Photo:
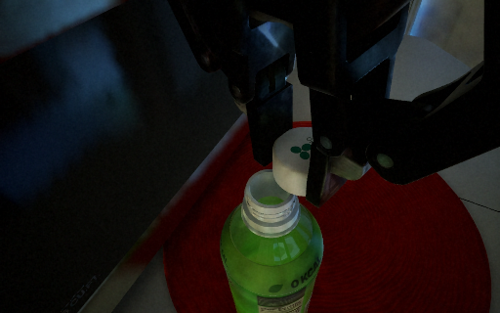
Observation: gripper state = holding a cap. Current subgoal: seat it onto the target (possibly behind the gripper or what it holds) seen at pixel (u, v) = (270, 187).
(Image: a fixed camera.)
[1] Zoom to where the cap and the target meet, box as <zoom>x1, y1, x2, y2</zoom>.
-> <zoom>240, 90, 420, 270</zoom>
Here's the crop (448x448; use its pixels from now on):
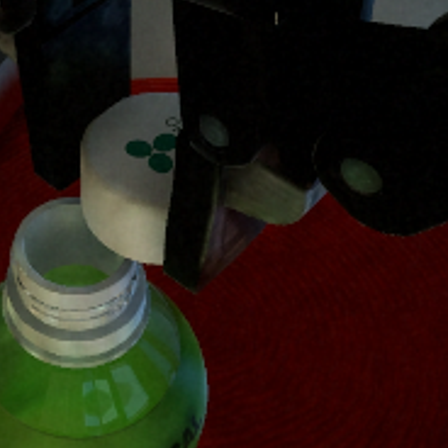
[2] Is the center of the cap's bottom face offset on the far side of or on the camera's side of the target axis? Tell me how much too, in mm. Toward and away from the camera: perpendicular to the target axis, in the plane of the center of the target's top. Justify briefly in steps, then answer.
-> Leading end at (157, 204), target at (75, 242)
Gap along the axis ≈ 5.5 mm
Pushed straight on, it lands at (155, 221)
Its miss has a component of 26.3 px away from the camera
Scale that way ≈ 3.9 px/mm
Offset = 26.3 / 3.9 = 6.7 mm
So: 6.7 mm to the far side
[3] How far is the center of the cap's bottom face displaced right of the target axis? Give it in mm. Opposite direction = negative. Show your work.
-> Leading end at (157, 204), target at (75, 242)
Gap along the axis ≈ 5.5 mm
Pushed straight on, it lands at (155, 221)
Its miss has a component of 78.5 px right
Scale that way ≈ 4.97 px/mm
Offset = 78.5 / 4.97 = 15.8 mm
So: +15.8
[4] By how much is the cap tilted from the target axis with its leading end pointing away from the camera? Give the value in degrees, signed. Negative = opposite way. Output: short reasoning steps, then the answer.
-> If it were straight, the cap would be seen about 40° from end-on
It's seen about 39° from end-on
Its rear end leans 40 - 39 = 1° towards the camera, so its leading end points away from the camera
So: +1
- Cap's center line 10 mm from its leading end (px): (159, 171)
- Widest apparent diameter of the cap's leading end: 153 px
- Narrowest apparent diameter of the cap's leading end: 118 px
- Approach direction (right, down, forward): [0.06, 0.68, 0.73]
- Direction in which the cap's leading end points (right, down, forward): [0.08, 0.66, 0.75]
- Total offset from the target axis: 17.2 mm
